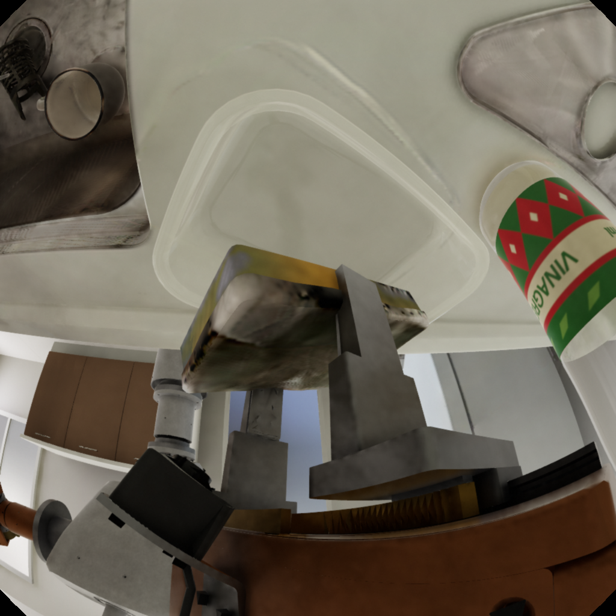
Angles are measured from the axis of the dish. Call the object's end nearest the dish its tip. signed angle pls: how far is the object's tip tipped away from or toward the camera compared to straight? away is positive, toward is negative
-7°
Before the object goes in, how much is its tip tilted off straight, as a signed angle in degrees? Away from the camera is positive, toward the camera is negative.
-7°
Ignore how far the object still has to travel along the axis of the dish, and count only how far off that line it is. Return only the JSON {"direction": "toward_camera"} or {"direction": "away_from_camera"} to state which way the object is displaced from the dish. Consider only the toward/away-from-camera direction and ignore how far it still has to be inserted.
{"direction": "toward_camera"}
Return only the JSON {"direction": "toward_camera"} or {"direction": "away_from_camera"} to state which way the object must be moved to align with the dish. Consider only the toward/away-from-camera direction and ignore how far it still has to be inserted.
{"direction": "away_from_camera"}
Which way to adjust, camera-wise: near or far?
Far.
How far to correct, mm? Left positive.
-19 mm
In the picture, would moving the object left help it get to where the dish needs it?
No
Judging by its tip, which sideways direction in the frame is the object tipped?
Left
